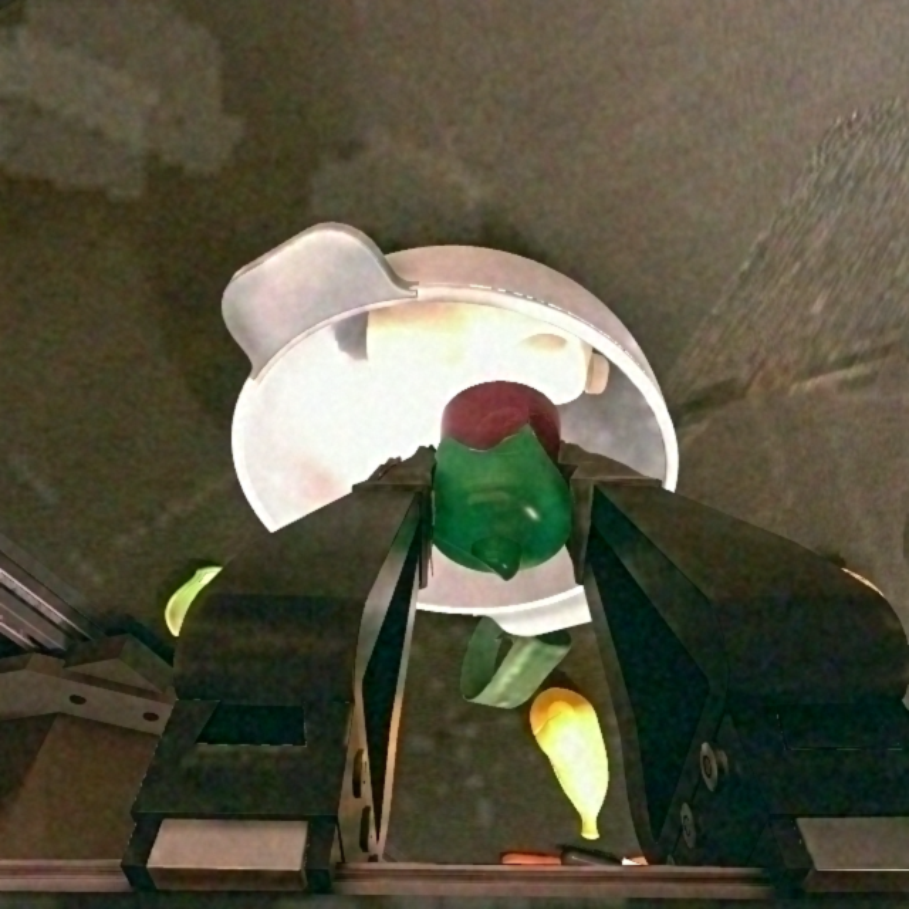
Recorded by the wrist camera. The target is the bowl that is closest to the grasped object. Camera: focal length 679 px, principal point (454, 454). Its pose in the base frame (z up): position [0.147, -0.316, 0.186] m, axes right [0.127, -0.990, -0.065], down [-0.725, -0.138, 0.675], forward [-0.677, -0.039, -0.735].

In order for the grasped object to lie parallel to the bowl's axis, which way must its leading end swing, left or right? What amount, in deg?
Right, 0.6°

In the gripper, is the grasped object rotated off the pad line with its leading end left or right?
Right

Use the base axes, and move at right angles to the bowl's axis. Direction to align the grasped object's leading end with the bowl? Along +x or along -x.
-x

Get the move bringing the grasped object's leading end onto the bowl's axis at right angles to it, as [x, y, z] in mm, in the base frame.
[-35.1, 7.8, 0.0]

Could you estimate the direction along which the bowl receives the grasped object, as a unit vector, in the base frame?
[0.00, 0.00, -1.00]

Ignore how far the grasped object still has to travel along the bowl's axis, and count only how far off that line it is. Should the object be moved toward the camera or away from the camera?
away from the camera

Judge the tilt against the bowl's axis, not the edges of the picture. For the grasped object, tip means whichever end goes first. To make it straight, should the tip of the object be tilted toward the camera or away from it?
The tip should be tilted 5.0° away from the camera.

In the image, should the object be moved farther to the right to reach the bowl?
No

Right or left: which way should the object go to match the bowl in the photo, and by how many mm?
Left, 11.2 mm

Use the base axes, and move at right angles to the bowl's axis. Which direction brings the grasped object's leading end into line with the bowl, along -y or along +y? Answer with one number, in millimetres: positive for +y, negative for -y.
7.8
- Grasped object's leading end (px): (500, 423)
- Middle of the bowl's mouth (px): (451, 486)
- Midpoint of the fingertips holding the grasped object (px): (495, 454)
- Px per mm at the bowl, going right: 3.6
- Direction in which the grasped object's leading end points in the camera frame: [0.06, -0.74, 0.67]
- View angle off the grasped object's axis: 44.9°
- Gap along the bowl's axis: 12.4 mm
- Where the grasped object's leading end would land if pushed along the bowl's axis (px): (501, 390)
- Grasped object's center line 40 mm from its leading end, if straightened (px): (497, 561)
